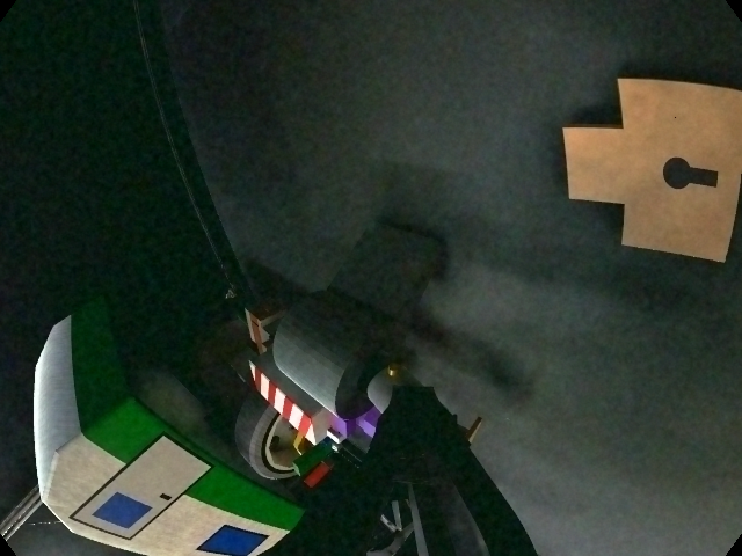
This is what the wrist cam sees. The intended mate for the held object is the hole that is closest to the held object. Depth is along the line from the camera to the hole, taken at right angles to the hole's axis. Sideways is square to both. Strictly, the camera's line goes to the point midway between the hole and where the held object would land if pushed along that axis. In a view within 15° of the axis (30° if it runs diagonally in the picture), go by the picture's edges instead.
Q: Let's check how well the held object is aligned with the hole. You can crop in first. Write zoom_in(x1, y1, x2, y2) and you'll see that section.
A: zoom_in(330, 290, 450, 410)
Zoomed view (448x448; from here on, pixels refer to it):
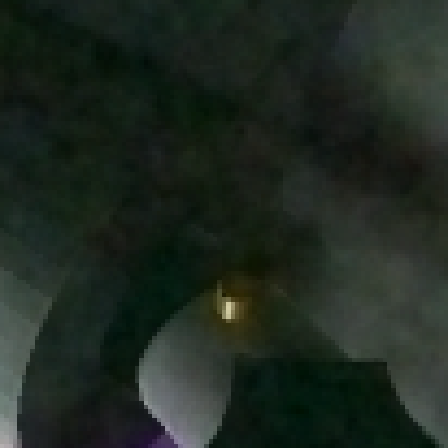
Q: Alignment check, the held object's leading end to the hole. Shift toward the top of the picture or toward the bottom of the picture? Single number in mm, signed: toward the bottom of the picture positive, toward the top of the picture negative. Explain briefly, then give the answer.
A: Leading end at [205, 338], hole at [163, 316]
Gap along the axis ≈ 5.7 mm
Pushed straight in, it lands at [165, 314]
Its miss has a component of 2.5 px toward the top of the picture
Scale that way ≈ 8.83 px/mm
Offset = 2.5 / 8.83 = 0.3 mm
Answer: +0.3
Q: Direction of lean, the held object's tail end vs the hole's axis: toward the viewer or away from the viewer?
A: Toward
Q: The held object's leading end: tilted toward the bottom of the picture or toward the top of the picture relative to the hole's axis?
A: Up
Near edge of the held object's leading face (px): [168, 313]
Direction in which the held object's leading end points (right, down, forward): [-0.56, -0.46, 0.69]
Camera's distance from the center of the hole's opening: 13.2 cm
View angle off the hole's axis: 65 deg
